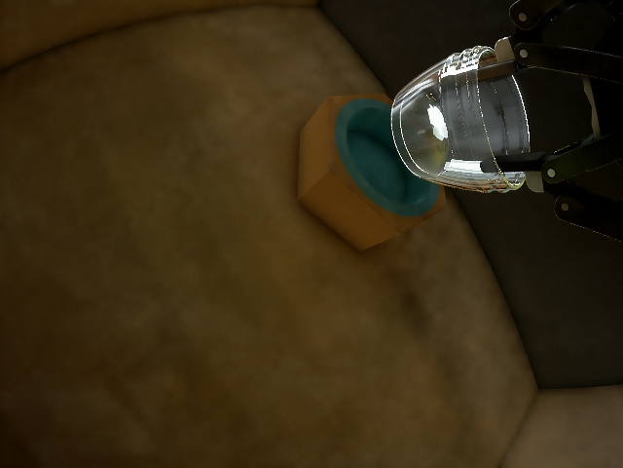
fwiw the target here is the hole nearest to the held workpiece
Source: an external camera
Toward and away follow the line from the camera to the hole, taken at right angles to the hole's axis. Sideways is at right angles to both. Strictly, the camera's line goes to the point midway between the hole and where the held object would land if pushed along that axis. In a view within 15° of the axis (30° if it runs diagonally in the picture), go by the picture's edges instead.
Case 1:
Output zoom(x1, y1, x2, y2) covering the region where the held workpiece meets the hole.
zoom(300, 30, 590, 320)
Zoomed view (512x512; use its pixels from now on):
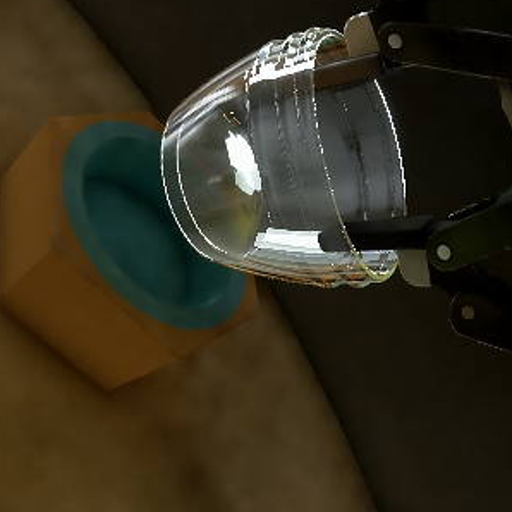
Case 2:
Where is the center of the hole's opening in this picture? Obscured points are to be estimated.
(164, 217)
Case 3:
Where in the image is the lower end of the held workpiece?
(213, 180)
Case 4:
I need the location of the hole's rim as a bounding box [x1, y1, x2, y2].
[81, 137, 233, 308]
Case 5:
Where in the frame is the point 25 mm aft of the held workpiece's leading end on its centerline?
(267, 170)
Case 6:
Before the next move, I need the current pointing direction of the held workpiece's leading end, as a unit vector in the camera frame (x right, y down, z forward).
[-0.56, -0.06, 0.83]
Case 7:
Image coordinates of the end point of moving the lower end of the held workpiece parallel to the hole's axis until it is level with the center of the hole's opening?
(166, 215)
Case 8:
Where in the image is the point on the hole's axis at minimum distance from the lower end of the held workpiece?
(211, 182)
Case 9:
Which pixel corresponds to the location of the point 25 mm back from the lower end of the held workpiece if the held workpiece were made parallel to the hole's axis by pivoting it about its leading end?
(258, 146)
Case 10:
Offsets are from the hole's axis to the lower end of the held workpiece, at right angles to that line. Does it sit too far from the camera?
Yes.
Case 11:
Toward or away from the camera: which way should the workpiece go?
Toward the camera
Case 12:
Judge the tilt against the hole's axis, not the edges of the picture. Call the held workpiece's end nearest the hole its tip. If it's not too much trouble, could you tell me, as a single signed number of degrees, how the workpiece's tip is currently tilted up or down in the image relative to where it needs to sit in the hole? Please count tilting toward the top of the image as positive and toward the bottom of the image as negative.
+20°
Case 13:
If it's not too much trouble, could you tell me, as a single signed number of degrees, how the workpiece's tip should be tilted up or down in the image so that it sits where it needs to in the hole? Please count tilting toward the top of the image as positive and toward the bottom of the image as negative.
-20°
